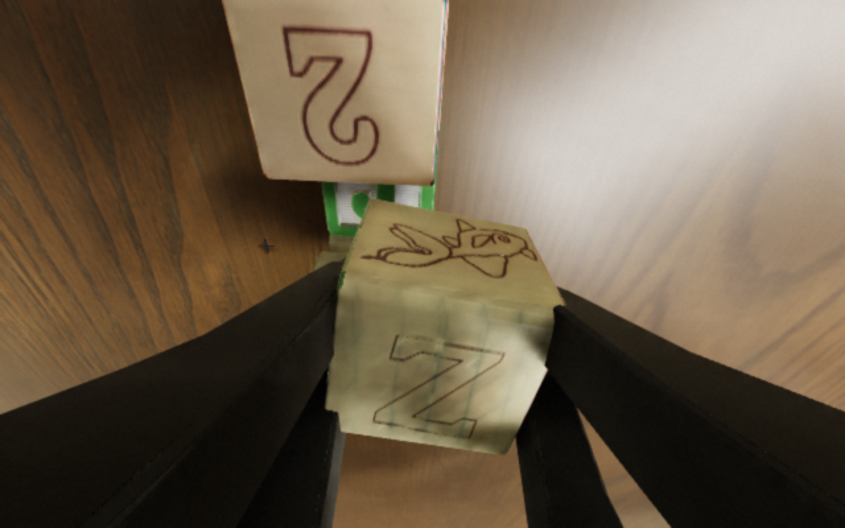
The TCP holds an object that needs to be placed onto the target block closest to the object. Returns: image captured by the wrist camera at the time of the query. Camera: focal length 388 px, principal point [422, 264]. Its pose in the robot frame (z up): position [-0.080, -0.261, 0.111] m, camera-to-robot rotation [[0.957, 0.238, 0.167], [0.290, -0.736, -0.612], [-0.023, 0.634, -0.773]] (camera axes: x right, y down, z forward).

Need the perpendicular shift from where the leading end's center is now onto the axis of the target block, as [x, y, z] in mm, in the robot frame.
[-14.7, -2.1, 0.0]
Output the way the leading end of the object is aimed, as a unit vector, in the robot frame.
[0.05, -0.17, -0.98]
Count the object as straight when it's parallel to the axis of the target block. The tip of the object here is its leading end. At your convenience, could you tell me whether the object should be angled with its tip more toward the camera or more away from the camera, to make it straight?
Toward
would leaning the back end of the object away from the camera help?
yes
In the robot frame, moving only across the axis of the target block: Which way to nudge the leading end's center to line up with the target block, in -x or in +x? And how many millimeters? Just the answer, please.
-x, 14.7 mm
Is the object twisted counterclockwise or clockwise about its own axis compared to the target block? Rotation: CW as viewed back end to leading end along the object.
clockwise
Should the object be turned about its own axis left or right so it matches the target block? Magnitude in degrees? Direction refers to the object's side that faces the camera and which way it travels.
left, 9 deg
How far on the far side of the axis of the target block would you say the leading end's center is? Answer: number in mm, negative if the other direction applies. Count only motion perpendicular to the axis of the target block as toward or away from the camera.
0.4
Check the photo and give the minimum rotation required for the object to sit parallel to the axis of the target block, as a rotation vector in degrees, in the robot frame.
[10, 3, 0]
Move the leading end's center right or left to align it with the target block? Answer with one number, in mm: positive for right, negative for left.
-14.8
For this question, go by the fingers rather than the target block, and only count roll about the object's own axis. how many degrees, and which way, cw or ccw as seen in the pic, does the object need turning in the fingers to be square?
9° ccw
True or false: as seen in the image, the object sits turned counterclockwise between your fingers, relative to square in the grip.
False
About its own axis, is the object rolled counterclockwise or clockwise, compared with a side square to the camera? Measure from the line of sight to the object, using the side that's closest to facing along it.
clockwise
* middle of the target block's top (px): [378, 193]
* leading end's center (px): [432, 275]
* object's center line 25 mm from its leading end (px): [433, 359]
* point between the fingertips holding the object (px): [434, 302]
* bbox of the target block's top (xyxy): [313, 134, 439, 242]
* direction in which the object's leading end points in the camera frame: [0.02, -0.49, 0.87]
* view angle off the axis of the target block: 30 deg
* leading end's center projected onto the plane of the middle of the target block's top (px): [433, 201]
